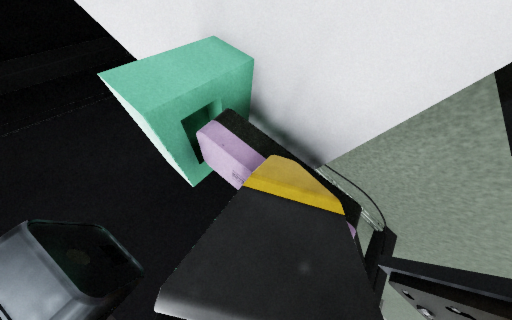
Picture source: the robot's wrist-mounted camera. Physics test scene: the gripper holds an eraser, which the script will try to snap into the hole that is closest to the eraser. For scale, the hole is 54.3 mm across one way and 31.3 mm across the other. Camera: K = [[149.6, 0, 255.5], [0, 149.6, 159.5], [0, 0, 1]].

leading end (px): [212, 135]
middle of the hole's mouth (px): [208, 135]
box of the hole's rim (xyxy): [179, 96, 225, 164]
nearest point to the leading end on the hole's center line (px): [210, 137]
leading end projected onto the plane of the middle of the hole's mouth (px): [210, 134]
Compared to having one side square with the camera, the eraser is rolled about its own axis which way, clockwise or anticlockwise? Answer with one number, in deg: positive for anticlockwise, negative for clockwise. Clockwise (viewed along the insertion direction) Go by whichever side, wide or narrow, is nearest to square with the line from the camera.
-24
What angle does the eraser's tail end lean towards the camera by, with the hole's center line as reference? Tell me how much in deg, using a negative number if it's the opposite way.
-6
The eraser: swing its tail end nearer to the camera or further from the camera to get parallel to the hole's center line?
nearer
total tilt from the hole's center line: 6°
